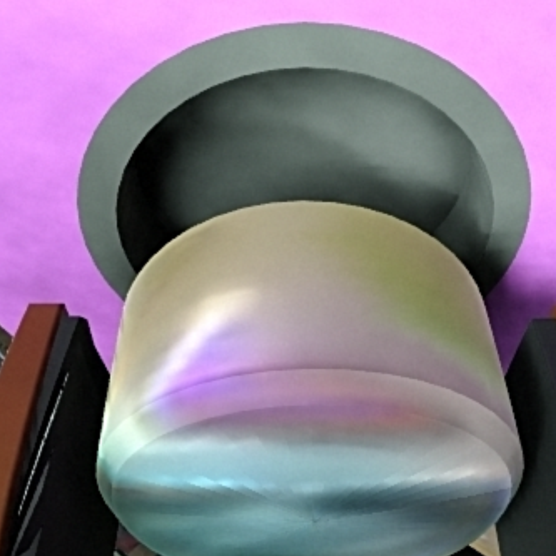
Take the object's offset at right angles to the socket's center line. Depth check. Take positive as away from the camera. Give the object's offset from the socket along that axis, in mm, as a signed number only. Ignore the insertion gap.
+8.7
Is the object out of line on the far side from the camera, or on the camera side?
On the far side from the camera, 8.7 mm.
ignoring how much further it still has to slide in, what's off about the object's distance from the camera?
it's too far
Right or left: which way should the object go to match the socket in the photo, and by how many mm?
Right, 0.8 mm
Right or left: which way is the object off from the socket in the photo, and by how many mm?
Left, 0.8 mm
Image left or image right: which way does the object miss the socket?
Image left
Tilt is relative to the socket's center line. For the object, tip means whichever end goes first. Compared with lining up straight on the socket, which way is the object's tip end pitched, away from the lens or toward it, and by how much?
Away from the lens, 6.9°
